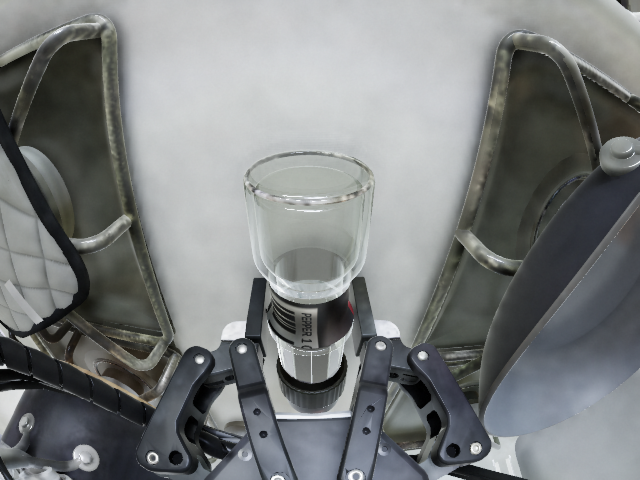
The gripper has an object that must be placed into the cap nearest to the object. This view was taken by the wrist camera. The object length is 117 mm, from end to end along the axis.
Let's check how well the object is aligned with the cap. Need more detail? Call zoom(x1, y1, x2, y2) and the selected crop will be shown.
zoom(200, 150, 500, 450)
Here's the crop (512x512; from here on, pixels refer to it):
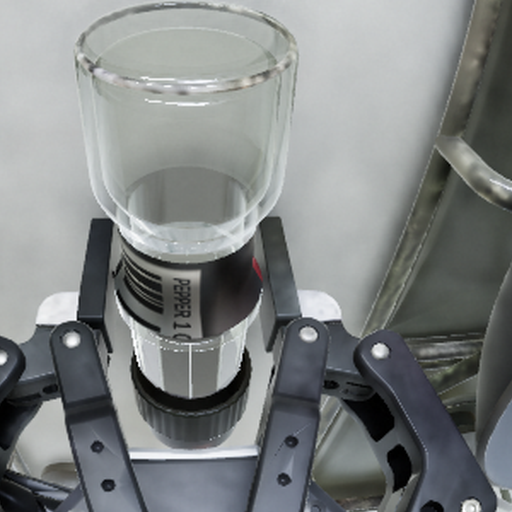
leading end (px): (189,353)
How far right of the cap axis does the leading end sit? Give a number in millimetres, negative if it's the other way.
-0.4
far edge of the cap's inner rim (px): (190,322)
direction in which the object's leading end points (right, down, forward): [-0.02, 0.81, 0.58]
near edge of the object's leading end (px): (190,399)
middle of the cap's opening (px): (191,364)
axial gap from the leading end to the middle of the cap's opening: 3.5 mm
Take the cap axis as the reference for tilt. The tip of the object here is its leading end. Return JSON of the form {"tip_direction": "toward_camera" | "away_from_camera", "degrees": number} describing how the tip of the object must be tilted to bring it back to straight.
{"tip_direction": "toward_camera", "degrees": 4}
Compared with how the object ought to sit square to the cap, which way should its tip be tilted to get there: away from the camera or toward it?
Toward it
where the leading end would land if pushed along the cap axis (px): (189,359)
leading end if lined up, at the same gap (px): (190,358)
